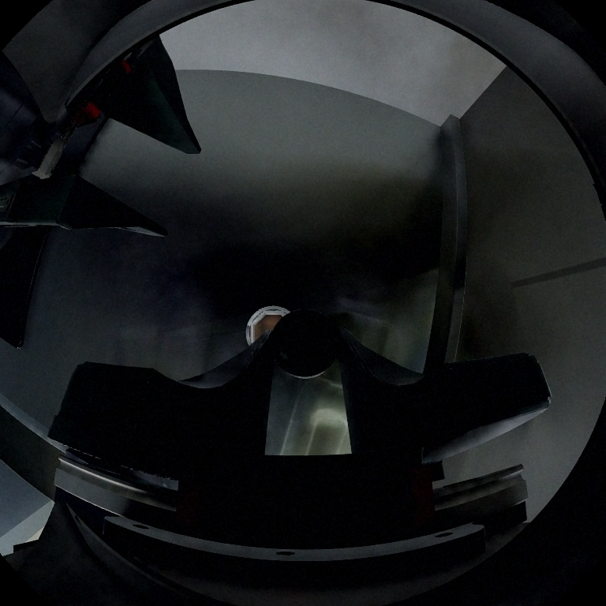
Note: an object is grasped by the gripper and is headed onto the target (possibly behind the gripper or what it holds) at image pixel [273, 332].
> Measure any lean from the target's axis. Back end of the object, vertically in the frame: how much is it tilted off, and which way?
11°, up
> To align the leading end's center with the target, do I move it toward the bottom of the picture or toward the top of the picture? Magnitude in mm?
up, 8.4 mm
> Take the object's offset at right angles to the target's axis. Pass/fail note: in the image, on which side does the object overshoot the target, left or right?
Right
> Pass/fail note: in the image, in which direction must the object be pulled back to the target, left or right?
Left
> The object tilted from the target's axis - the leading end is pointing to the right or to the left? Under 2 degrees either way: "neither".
right
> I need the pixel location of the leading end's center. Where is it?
[305, 347]
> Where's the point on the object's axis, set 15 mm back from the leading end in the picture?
[304, 343]
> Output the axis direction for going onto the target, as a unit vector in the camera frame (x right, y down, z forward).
[-0.12, 0.12, 0.99]
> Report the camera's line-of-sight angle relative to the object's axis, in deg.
9 degrees
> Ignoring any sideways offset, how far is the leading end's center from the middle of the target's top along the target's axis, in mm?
Hard to tell from nearly end-on: roughly 13 to 31 mm. A look from the side would help.
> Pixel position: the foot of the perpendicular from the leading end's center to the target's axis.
[273, 332]
